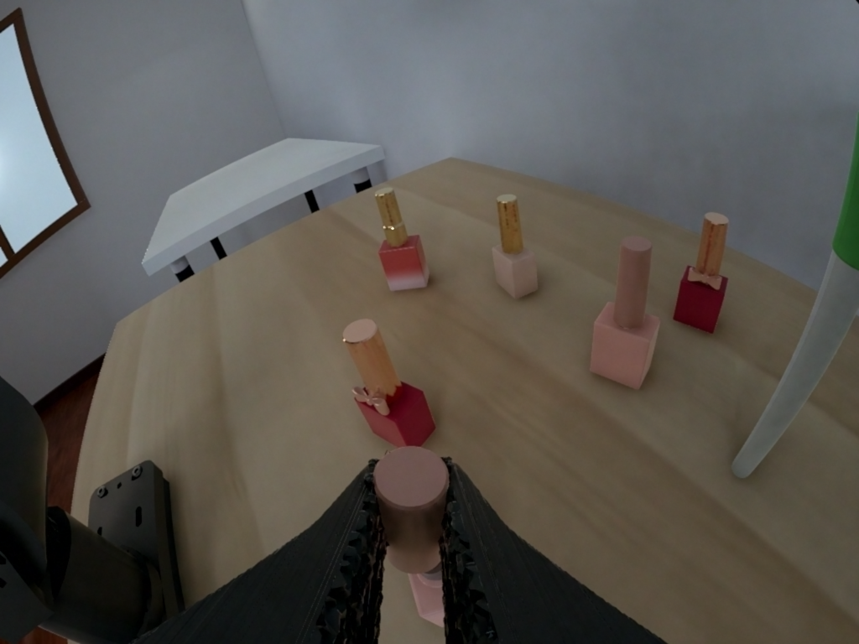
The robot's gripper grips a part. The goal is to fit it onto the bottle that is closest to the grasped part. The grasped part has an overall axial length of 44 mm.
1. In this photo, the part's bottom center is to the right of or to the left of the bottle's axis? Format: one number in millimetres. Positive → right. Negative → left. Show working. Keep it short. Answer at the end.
Bottom at (414, 547), bottle at (430, 559)
Gap along the axis ≈ 13.0 mm
Pushed straight on, it lands at (424, 558)
Its miss has a component of 5.9 px left
Scale that way ≈ 3.07 px/mm
Offset = 5.9 / 3.07 = 1.9 mm
Final answer: -1.9
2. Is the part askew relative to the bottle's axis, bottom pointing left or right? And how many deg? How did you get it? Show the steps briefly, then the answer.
Bottom at (414, 547)
30 mm back along its center line: (412, 504)
If it were straight, that would be at (382, 508)
The difference has a component of 28.5 px right
At about 4.2 px/mm, that's 28.5 / 4.2 = 6.8 mm
Its top leans asin(6.8 / 30) = 13° that way, so its bottom points left
Final answer: left, 13 degrees
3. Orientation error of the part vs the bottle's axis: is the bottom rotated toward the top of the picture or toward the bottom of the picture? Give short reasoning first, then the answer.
Bottom at (414, 547)
30 mm back along its center line: (412, 504)
If it were straight, that would be at (382, 508)
The difference has a component of 3.3 px toward the top of the picture
At about 3.86 px/mm, that's 3.3 / 3.86 = 0.9 mm
Its top leans asin(0.9 / 30) = 2° that way, so its bottom points toward the bottom of the picture
Final answer: down
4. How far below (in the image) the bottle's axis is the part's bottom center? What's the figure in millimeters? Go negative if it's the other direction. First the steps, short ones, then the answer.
Bottom at (414, 547), bottle at (430, 559)
Gap along the axis ≈ 13.0 mm
Pushed straight on, it lands at (424, 558)
Its miss has a component of 1.5 px toward the top of the picture
Scale that way ≈ 2.84 px/mm
Offset = 1.5 / 2.84 = 0.5 mm
Final answer: -0.5
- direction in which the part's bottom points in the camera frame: [-0.01, 0.80, 0.61]
